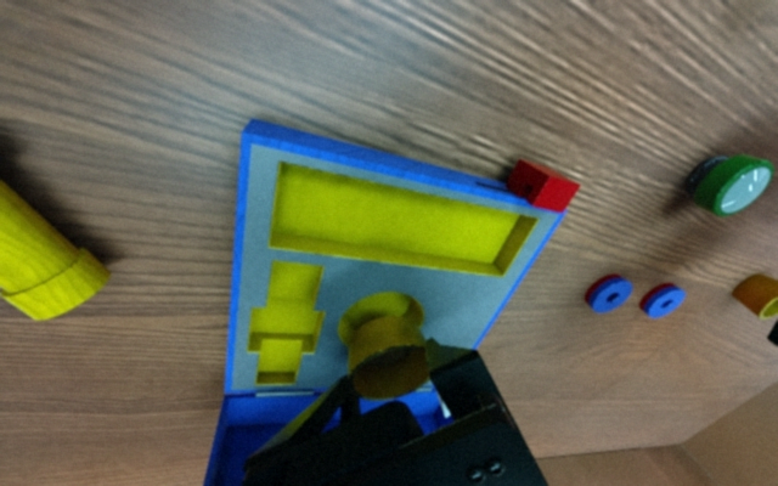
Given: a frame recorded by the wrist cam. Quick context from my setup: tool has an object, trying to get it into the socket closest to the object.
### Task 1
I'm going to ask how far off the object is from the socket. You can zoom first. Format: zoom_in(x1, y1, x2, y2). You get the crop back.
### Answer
zoom_in(290, 270, 460, 440)
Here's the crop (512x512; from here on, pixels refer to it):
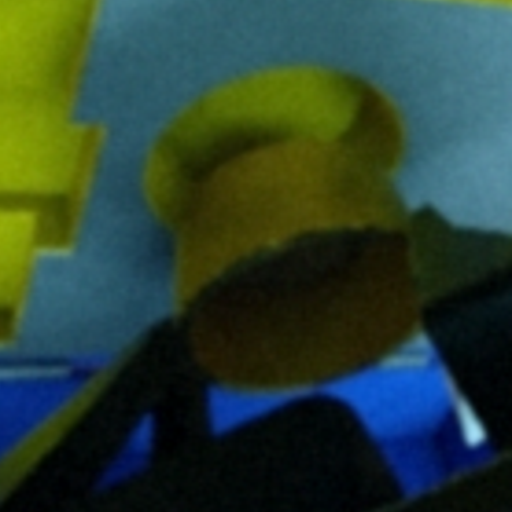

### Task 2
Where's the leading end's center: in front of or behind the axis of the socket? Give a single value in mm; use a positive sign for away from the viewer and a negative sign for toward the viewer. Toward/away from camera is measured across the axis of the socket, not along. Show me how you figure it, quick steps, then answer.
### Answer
Leading end at [286, 214], socket at [279, 167]
Gap along the axis ≈ 3.1 mm
Pushed straight in, it lands at [283, 203]
Its miss has a component of 36.0 px away from the viewer
Scale that way ≈ 2.86 px/mm
Offset = 36.0 / 2.86 = 12.6 mm
Final answer: 12.6
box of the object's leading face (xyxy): [176, 137, 392, 281]
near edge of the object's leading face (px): [268, 143]
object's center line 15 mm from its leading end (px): [301, 270]
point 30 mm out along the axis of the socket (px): [308, 283]
